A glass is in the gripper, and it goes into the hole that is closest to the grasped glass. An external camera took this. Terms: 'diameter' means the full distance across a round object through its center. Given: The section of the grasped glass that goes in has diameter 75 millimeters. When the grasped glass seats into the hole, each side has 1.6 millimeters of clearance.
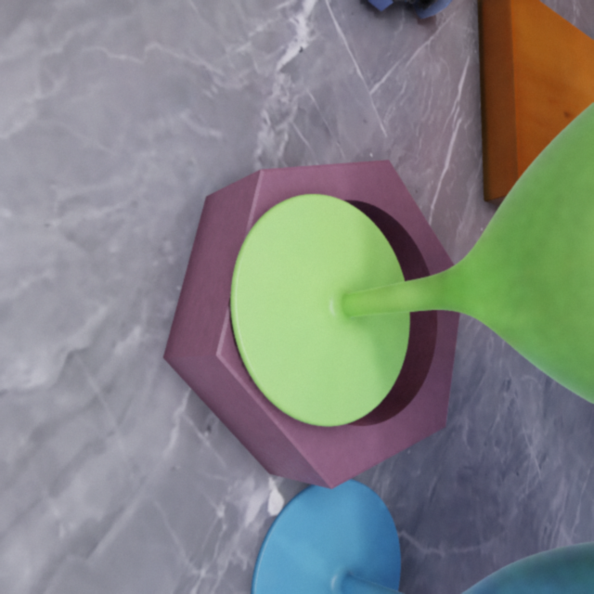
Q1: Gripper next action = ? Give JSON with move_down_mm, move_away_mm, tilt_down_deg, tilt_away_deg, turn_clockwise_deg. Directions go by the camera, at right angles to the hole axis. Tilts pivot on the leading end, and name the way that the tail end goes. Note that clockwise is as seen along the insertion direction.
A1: {"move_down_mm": 2.4, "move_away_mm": 18.0, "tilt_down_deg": 0, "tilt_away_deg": -1, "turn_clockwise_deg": 0}

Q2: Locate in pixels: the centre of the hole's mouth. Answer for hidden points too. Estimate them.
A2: (363, 311)

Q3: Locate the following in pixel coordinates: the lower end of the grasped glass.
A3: (328, 308)

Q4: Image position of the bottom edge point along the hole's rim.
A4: (378, 423)

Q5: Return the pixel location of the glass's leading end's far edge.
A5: (404, 299)

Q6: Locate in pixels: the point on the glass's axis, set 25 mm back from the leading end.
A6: (384, 300)

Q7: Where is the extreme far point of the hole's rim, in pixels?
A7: (435, 301)

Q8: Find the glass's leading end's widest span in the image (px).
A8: 232

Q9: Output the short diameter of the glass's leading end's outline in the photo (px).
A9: 174

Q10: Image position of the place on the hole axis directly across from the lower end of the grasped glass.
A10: (368, 310)

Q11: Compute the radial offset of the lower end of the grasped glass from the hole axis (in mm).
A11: 18
